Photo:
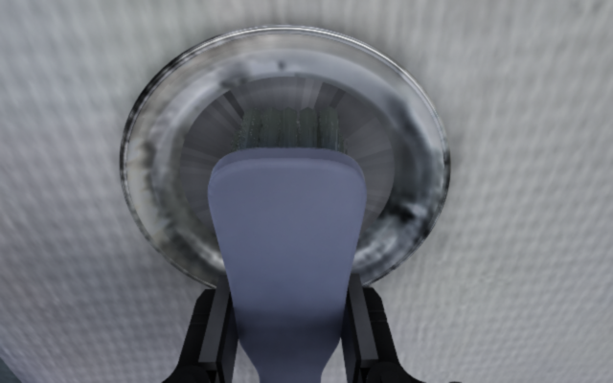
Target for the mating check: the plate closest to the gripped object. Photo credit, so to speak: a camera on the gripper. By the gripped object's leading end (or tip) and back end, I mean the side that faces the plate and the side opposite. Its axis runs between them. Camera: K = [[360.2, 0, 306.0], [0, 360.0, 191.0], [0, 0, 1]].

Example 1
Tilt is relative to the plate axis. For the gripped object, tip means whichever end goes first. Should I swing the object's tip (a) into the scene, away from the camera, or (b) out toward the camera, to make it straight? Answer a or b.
a

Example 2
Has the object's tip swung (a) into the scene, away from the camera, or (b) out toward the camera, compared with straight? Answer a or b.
b

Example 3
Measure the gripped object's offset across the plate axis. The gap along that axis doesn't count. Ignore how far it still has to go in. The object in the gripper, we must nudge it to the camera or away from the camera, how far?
Away from the camera, 7.2 mm.

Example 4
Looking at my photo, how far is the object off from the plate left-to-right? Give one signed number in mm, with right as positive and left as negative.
+1.1 mm

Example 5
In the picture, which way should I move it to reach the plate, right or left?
left
